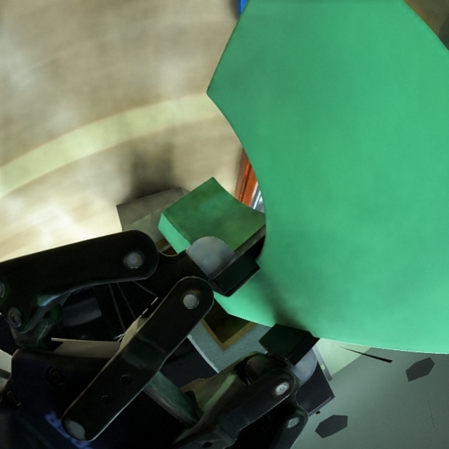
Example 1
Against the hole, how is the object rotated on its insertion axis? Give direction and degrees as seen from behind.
Anticlockwise 6°
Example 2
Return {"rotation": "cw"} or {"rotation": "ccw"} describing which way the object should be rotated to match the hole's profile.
{"rotation": "cw"}
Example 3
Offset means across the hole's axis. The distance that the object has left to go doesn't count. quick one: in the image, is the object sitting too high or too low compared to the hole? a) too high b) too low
a
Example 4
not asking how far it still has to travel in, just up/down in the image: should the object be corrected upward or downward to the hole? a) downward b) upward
a
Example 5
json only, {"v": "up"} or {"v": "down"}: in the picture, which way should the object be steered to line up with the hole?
{"v": "down"}
